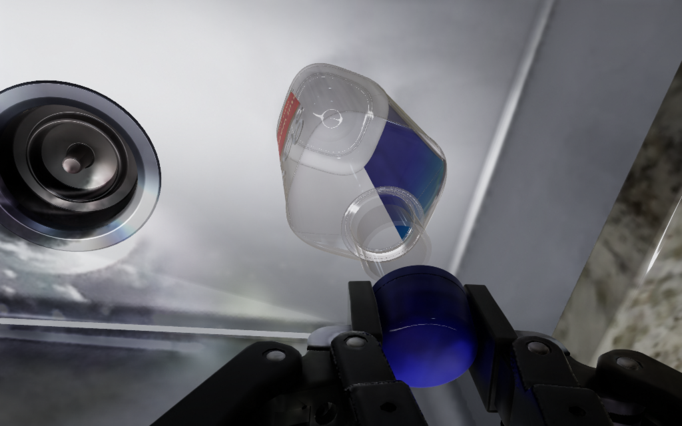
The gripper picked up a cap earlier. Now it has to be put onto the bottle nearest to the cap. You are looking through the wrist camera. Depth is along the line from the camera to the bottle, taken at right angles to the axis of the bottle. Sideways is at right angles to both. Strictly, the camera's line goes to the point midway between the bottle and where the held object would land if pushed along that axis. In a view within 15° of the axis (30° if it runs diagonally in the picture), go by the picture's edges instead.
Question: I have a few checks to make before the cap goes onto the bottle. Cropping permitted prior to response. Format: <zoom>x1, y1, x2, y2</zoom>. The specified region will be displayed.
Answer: <zoom>310, 170, 520, 380</zoom>
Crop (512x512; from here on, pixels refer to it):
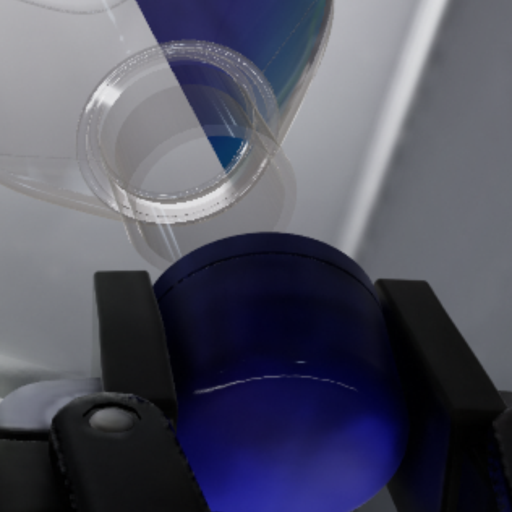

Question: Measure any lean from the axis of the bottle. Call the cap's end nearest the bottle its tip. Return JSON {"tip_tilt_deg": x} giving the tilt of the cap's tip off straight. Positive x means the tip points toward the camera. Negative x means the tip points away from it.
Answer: {"tip_tilt_deg": 3.4}

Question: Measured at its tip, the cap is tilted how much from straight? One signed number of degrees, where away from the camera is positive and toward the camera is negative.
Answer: -3.4°

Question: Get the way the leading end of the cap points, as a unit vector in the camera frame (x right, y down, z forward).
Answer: [0.00, -0.55, 0.83]

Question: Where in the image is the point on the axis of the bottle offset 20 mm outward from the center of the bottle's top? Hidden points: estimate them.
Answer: (248, 282)

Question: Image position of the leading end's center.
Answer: (258, 324)

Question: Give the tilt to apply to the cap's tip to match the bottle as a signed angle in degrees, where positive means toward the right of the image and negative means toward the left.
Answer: -11.0°

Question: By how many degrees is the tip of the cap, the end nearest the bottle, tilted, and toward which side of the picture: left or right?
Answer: 11.0° to the right

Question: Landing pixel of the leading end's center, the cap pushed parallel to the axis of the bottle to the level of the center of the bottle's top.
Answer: (219, 240)

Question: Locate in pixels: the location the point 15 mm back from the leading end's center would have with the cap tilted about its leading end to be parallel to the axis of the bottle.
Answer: (293, 397)

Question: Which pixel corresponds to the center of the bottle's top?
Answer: (210, 203)

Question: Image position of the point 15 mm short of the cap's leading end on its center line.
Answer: (273, 411)

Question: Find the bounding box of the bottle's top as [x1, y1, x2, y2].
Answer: [122, 123, 297, 279]

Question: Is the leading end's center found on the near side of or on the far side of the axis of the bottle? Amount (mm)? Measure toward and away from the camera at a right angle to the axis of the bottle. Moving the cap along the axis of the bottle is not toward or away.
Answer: 6 mm to the far side

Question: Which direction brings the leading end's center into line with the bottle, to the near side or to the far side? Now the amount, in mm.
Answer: 6 mm to the near side
